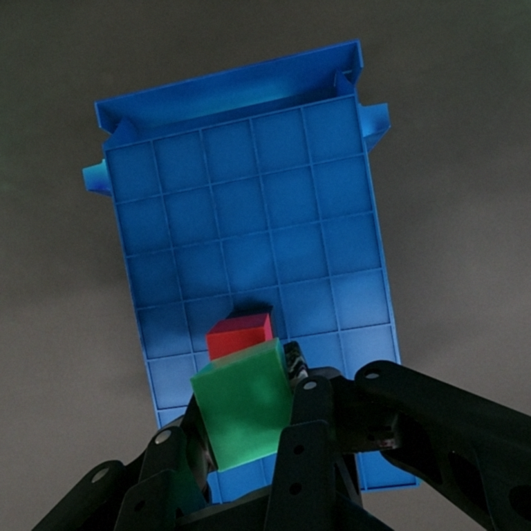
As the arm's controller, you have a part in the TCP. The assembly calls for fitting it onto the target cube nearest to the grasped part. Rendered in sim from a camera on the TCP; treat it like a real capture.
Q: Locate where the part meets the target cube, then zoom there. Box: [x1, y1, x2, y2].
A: [160, 280, 370, 490]
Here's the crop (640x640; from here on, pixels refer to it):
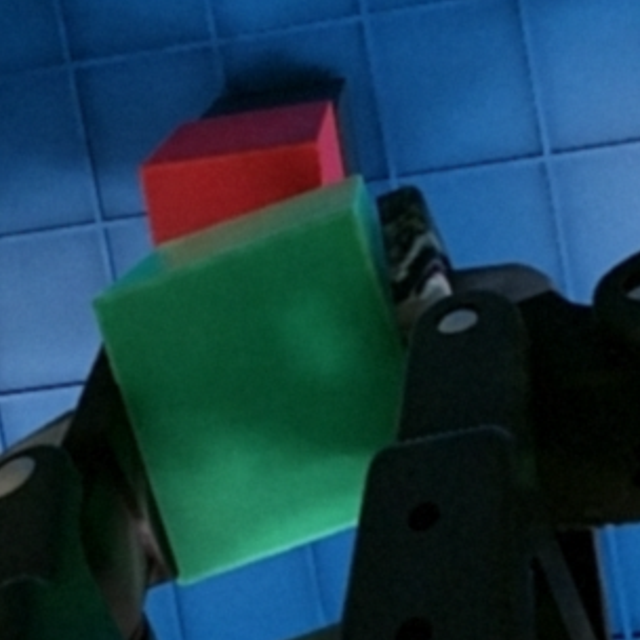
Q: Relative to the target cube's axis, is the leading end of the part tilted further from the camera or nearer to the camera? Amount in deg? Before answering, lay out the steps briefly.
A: If it were straight, the part would be seen about 26° from end-on
It's seen about 16° from end-on
Its back end leans 26 - 16 = 10° nearer to the camera, so its leading end points further from the camera
Answer: 10° further
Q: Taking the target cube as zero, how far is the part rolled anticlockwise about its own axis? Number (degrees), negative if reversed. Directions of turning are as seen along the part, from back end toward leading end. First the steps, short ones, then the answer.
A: Across its leading end, its midline runs from (193, 351) to (398, 278)
Matched to the target cube, that would run from (188, 330) to (403, 298)
So it's rolled about 11° anticlockwise
Answer: 11
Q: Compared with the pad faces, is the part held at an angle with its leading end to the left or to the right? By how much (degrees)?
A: 1° left
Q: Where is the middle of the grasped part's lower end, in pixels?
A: (295, 314)
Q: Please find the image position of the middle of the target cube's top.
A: (242, 243)
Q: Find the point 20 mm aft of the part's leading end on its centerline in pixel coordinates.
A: (281, 354)
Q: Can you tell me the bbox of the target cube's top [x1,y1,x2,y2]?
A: [136, 139, 350, 345]
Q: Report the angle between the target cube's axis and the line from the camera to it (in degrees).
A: 23
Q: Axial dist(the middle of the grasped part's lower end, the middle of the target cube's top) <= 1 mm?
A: no
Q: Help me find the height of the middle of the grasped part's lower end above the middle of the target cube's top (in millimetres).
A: 25.9
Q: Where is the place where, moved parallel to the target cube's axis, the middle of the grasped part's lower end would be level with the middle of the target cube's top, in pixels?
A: (310, 251)
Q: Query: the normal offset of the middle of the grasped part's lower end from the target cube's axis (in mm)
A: 12.9
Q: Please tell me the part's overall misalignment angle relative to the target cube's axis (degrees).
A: 10
